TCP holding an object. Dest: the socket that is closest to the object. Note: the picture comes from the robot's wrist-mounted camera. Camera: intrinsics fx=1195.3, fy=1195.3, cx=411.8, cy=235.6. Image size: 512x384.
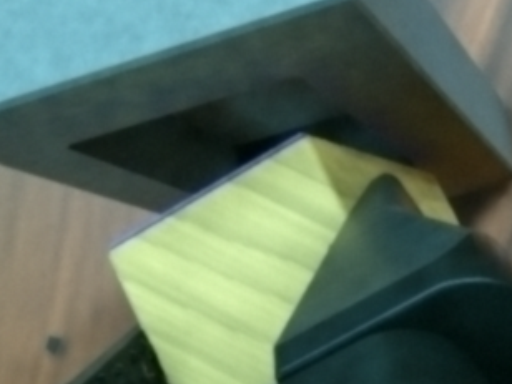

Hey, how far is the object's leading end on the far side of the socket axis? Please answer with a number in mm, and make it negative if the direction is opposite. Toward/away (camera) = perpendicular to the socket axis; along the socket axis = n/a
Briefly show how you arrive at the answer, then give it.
Leading end at [291, 202], socket at [269, 158]
Gap along the axis ≈ 7.5 mm
Pushed straight in, it lands at [281, 156]
Its miss has a component of 0.3 px away from the camera
Scale that way ≈ 1.72 px/mm
Offset = 0.3 / 1.72 = 0.2 mm
So: 0.2

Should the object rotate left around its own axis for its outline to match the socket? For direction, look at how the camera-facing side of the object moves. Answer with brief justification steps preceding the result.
Across its leading end, its midline runs from [206, 251] to [379, 152]
Matched to the socket, that would run from [204, 251] to [381, 152]
So it's rolled about 3° left
So: No

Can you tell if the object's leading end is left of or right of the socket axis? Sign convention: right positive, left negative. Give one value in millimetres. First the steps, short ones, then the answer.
Leading end at [291, 202], socket at [269, 158]
Gap along the axis ≈ 7.5 mm
Pushed straight in, it lands at [281, 156]
Its miss has a component of 12.6 px right
Scale that way ≈ 6.59 px/mm
Offset = 12.6 / 6.59 = 1.9 mm
So: 1.9
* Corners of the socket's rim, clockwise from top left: [62, 146], [297, 74], [420, 166], [249, 215]
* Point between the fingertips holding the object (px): [306, 265]
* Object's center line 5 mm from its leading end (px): [305, 231]
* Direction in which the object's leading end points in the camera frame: [-0.45, -0.88, 0.15]
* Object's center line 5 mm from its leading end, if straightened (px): [298, 234]
